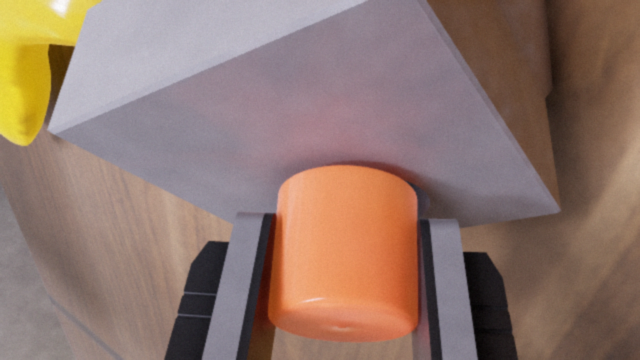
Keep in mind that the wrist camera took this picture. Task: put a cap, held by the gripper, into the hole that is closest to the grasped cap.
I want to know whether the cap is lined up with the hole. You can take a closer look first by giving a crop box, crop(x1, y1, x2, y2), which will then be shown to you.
crop(220, 50, 530, 360)
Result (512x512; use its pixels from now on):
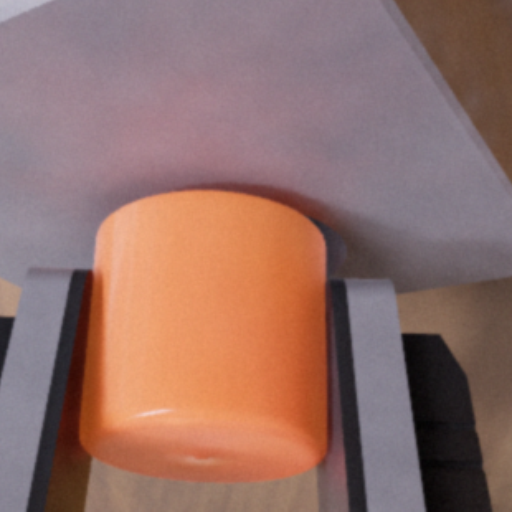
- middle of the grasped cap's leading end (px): [210, 247]
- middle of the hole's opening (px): [234, 253]
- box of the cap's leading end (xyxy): [96, 189, 325, 294]
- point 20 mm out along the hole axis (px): [229, 407]
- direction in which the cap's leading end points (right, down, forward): [0.06, -0.87, 0.49]
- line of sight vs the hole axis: 66°
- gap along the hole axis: 2.9 mm
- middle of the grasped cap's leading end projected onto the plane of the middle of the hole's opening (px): [211, 225]
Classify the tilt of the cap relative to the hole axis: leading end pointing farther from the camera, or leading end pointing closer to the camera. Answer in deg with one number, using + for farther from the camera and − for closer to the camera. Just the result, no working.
+3
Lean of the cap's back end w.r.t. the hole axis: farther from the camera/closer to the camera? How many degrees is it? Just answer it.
closer, 3°
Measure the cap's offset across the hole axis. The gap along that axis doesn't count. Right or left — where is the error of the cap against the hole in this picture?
Left
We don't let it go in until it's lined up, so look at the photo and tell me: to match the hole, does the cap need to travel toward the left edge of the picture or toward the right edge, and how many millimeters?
Toward the right edge, 3.0 mm
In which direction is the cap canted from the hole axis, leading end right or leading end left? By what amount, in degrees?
0°
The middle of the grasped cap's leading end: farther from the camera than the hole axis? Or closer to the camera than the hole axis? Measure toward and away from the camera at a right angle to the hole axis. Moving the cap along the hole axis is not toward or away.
closer
